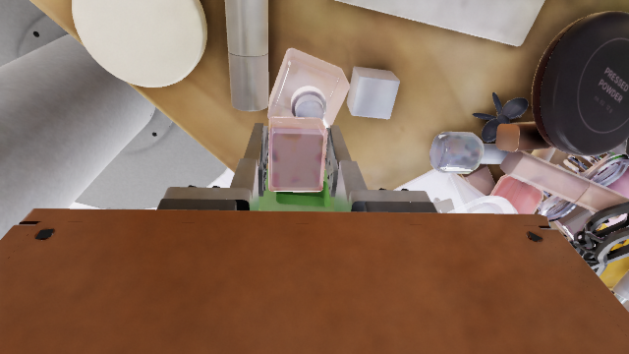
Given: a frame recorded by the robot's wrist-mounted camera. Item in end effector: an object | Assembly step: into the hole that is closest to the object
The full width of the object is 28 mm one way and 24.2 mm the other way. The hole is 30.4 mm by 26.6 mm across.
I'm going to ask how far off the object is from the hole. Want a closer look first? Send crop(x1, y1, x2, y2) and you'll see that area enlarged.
crop(210, 90, 390, 270)
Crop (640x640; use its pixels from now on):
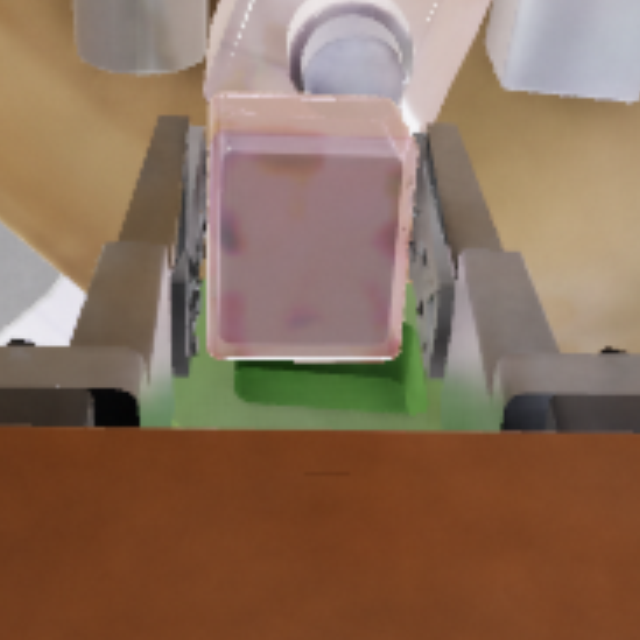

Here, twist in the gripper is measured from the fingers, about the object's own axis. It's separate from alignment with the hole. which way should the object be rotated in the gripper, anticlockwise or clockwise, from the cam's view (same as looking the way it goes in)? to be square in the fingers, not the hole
clockwise

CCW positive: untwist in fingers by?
-3°

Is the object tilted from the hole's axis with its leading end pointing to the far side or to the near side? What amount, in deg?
near side, 7 degrees

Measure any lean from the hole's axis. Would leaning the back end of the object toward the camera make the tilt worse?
No

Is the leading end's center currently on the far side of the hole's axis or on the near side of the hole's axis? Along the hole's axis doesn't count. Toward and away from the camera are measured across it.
near side

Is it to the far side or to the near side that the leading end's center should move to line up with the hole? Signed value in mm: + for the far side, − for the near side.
+8.5

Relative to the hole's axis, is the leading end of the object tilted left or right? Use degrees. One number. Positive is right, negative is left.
+4

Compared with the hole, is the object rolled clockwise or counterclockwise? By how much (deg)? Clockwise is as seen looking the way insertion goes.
counterclockwise, 2 degrees

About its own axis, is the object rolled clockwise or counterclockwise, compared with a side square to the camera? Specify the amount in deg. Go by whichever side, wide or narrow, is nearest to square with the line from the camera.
counterclockwise, 5 degrees
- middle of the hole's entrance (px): (329, 359)
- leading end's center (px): (299, 327)
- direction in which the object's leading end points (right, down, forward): [-0.07, 0.91, 0.42]
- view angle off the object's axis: 64 degrees
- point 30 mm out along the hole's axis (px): (354, 194)
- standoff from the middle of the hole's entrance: 10.8 mm
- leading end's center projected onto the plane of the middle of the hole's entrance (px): (291, 384)
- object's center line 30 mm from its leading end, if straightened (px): (323, 147)
